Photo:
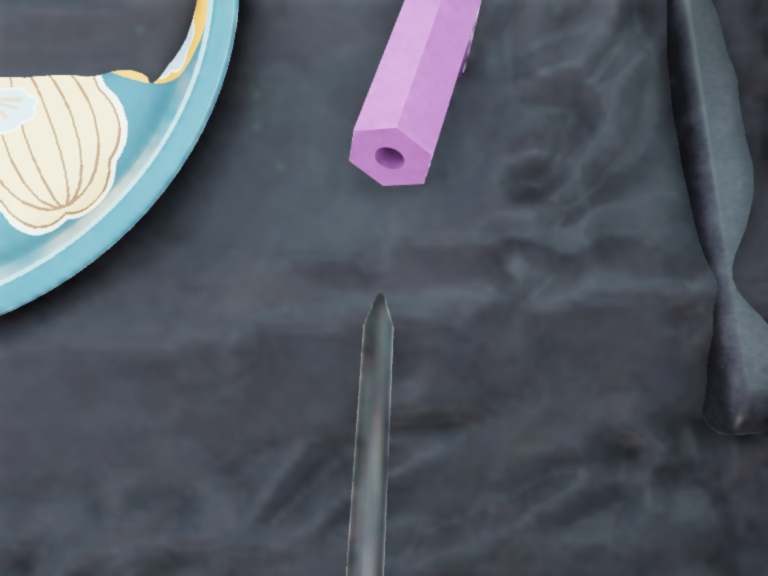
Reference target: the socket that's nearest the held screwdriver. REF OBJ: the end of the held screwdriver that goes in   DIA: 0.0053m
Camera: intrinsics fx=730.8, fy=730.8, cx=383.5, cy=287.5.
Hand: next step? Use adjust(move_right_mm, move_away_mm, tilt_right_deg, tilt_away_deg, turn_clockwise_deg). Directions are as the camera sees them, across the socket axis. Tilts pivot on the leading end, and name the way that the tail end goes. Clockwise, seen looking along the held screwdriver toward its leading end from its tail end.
adjust(-6.6, -2.4, -11, 9, 0)
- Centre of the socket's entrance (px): [389, 158]
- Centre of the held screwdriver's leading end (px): [380, 295]
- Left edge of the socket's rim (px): [374, 153]
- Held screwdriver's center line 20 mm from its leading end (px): [374, 392]
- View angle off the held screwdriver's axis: 53°
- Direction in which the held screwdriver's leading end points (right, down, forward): [0.04, -0.80, 0.61]
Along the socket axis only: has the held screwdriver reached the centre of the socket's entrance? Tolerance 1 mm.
No
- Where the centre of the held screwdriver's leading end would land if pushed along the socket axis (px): [418, 176]
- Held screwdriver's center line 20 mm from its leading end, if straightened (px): [348, 394]
